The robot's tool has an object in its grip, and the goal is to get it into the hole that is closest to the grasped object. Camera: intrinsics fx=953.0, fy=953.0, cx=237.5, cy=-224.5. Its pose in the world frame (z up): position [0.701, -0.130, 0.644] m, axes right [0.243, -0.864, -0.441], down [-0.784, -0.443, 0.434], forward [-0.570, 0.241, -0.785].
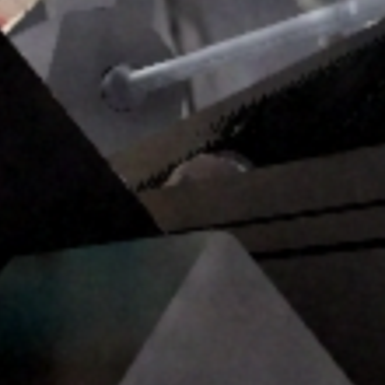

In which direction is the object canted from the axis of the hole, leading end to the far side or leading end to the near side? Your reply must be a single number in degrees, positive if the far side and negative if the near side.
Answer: 6

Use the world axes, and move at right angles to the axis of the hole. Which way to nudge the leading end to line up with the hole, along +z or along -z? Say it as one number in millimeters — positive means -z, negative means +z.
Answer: 1

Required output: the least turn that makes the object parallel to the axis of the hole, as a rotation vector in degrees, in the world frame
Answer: [3, 5, -2]

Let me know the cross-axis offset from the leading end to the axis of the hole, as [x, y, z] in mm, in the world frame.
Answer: [-0.1, -0.1, -0.6]

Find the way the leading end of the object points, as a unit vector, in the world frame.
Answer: [-0.86, 0.51, -0.10]

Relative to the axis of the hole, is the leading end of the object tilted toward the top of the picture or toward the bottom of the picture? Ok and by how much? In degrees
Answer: 1° up

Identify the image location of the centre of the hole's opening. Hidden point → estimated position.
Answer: [119, 88]

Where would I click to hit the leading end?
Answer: [119, 89]

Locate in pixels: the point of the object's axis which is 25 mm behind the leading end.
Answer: [198, 62]

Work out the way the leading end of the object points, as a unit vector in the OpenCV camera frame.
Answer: [-0.61, 0.40, 0.69]

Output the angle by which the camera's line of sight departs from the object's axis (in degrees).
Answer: 33

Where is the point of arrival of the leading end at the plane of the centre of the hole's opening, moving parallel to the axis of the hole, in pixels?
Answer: [116, 90]
